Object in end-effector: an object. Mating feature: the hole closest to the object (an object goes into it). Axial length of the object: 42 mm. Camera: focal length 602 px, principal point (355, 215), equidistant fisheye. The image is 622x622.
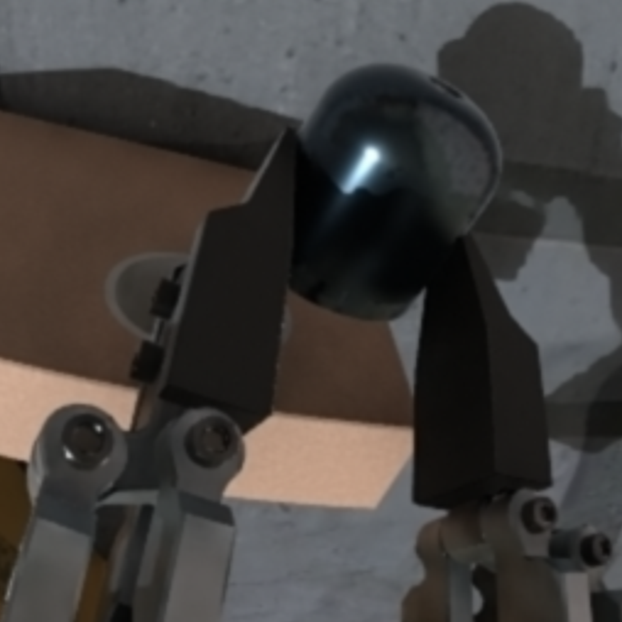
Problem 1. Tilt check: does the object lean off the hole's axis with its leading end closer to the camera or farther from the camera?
Farther

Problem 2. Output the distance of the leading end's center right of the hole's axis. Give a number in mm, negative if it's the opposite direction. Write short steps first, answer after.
Leading end at (331, 261), hole at (199, 301)
Gap along the axis ≈ 21.7 mm
Pushed straight in, it lands at (299, 341)
Its miss has a component of 107.1 px right
Scale that way ≈ 4.56 px/mm
Offset = 107.1 / 4.56 = 23.5 mm
So: +23.5

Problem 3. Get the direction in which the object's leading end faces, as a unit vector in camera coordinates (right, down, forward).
[-0.50, 0.76, 0.43]

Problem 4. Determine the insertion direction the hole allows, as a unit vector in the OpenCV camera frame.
[-0.34, 0.84, 0.42]
